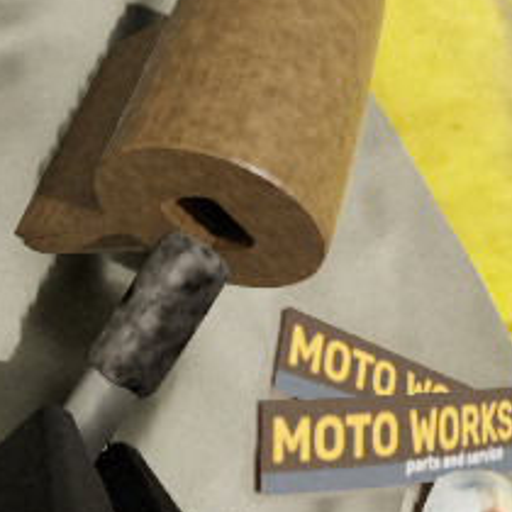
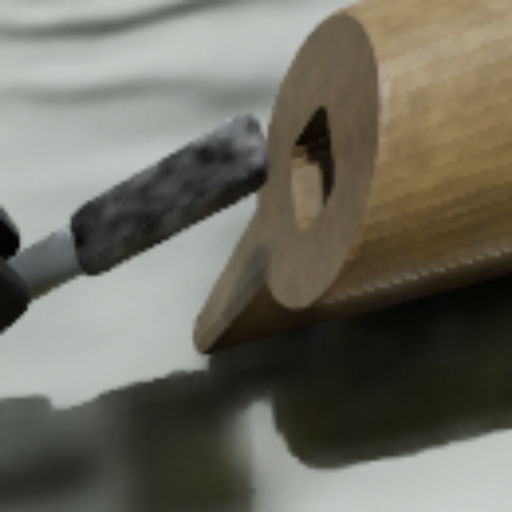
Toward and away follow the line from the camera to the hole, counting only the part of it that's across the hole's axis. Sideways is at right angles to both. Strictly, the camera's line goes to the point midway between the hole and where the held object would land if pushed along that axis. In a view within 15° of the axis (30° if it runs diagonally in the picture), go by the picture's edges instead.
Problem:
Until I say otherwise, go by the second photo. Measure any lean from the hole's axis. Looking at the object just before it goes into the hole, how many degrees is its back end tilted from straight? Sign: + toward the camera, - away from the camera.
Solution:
-17°
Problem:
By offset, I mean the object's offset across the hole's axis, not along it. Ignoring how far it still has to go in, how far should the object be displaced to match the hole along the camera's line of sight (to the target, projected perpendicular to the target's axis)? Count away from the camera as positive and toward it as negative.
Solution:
+2 mm
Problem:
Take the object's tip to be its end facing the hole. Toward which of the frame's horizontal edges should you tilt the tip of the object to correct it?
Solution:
Toward the bottom edge
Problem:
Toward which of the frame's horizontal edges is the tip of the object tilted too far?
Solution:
Toward the top edge
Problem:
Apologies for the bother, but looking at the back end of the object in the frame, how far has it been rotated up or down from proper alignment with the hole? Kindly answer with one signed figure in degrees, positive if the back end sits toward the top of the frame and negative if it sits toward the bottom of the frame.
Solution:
-14°
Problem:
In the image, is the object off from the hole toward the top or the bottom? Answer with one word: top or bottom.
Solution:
top
